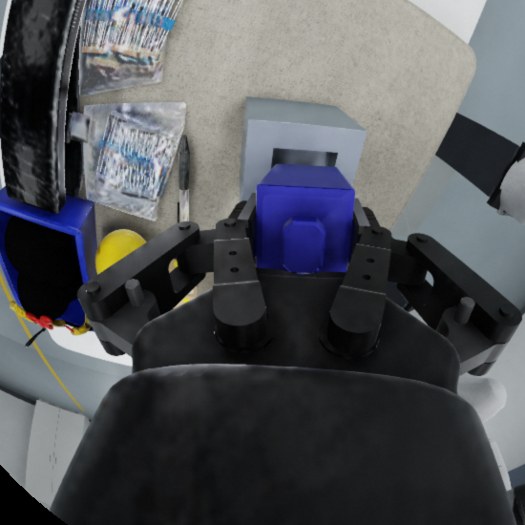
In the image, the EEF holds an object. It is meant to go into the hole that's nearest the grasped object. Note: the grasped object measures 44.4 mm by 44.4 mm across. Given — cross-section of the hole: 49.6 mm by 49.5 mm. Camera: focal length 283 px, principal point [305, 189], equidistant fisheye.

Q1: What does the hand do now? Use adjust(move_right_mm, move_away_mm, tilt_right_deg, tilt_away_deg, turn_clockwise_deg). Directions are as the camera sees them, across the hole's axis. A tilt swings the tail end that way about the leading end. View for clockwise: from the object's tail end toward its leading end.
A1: adjust(2.3, -3.3, 5, 23, 4)
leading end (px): [304, 195]
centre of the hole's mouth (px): [301, 179]
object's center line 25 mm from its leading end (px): [304, 204]
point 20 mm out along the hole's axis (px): [307, 193]
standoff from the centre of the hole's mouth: 16.8 mm
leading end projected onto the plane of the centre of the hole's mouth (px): [300, 184]
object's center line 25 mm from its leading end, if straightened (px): [313, 215]
